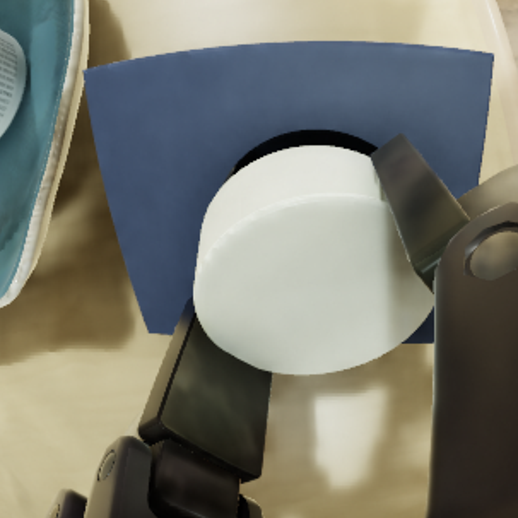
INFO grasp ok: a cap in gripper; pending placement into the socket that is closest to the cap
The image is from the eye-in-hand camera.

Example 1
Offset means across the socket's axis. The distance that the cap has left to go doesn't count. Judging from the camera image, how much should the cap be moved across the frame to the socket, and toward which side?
1 mm toward the right

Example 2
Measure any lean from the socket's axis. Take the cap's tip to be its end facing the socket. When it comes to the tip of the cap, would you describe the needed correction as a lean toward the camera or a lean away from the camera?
Away

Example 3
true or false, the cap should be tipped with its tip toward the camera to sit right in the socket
false

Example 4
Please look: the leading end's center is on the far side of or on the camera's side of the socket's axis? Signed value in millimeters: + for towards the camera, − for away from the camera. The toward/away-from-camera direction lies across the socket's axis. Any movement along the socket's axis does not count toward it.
0

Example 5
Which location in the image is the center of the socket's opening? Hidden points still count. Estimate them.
[316, 232]

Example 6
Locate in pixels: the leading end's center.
[310, 245]

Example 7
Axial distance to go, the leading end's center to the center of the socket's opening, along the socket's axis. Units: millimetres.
6 mm

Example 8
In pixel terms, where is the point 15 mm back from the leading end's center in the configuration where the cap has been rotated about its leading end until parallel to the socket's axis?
[304, 289]

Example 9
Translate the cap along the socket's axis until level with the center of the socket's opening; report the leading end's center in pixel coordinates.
[312, 231]
